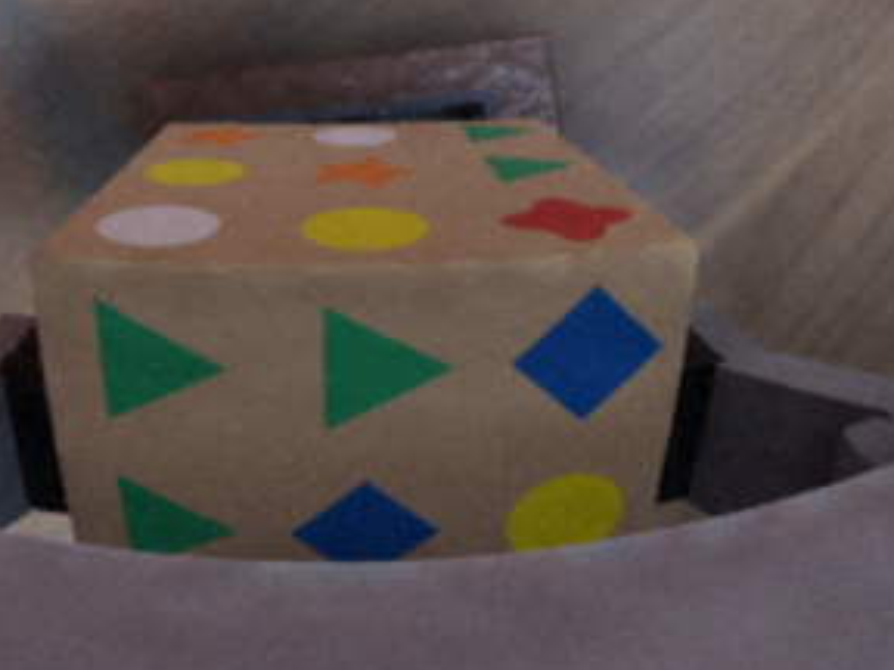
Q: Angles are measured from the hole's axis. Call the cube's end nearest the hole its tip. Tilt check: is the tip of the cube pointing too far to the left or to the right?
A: left

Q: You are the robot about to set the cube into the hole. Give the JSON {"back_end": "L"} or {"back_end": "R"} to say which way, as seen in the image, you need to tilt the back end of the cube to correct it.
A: {"back_end": "L"}

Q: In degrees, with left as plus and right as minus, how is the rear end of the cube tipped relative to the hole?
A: -2°

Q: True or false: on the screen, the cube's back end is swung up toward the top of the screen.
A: False

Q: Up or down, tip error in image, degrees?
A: Up 12°

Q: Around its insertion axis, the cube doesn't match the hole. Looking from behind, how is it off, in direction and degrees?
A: Clockwise by 6°

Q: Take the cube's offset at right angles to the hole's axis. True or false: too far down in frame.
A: False
